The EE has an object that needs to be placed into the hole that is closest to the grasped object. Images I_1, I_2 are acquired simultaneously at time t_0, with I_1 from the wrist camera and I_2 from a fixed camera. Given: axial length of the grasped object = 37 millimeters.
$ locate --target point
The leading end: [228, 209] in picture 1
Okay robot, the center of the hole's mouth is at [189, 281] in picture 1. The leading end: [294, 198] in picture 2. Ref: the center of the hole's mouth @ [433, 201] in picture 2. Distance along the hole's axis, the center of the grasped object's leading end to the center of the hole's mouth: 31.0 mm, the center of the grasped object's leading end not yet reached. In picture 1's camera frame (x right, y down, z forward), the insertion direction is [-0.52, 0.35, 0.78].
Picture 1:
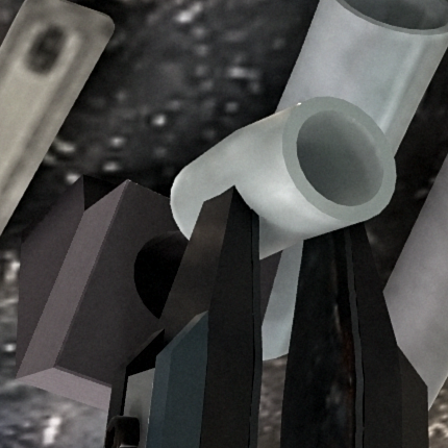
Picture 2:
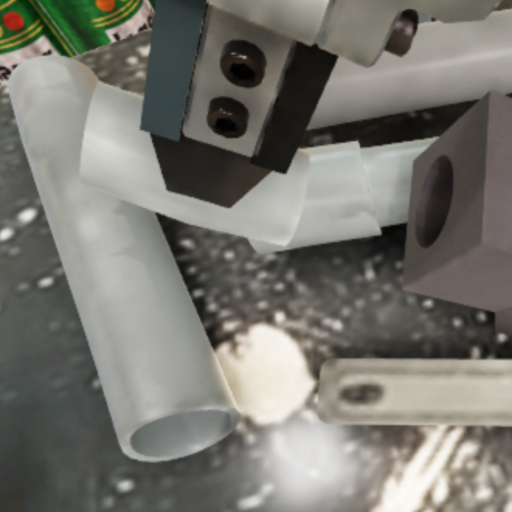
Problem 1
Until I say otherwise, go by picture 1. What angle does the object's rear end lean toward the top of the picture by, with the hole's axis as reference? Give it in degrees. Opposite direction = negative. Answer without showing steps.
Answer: -1.4
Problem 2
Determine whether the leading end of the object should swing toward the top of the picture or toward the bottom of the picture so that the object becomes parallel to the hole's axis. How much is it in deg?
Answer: 1.4 degrees down
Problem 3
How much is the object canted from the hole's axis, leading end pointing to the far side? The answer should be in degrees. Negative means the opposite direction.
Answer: +0.7
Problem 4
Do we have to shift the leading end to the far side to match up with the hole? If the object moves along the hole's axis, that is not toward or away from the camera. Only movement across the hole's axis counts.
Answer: yes
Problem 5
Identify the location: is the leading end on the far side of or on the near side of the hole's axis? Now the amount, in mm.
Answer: 2.4 mm to the near side
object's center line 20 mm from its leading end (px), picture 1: [284, 184]
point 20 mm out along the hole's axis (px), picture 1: [232, 263]
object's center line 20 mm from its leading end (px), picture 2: [193, 165]
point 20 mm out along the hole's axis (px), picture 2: [355, 174]
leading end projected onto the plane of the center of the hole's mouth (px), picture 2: [422, 237]
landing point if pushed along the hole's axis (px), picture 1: [161, 245]
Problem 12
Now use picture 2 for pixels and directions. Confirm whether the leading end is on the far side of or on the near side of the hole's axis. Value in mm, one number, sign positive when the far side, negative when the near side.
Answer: +0.3
